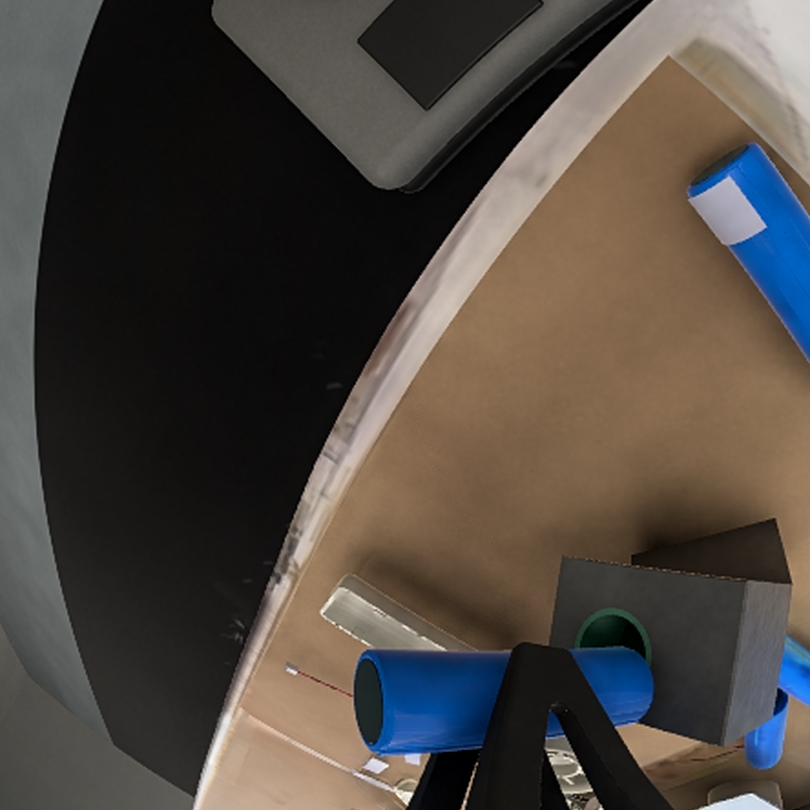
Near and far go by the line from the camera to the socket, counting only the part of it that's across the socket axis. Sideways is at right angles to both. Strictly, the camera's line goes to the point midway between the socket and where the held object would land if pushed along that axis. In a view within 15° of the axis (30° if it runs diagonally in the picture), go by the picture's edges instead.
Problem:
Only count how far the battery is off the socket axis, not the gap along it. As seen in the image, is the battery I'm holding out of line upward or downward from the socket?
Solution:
downward
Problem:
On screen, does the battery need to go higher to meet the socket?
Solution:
Yes
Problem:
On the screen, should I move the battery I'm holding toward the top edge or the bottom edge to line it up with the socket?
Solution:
top
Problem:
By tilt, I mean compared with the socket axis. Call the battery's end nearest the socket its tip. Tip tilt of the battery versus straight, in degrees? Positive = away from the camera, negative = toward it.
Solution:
-11°
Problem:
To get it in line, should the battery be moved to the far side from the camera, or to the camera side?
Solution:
To the far side from the camera, 4.9 mm.
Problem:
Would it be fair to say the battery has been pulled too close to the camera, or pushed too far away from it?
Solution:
pulled
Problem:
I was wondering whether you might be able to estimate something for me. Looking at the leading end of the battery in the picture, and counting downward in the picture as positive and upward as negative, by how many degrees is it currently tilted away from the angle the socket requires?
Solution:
+2°
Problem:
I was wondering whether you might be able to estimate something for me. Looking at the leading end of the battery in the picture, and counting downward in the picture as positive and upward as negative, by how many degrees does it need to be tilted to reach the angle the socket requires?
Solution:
-2°
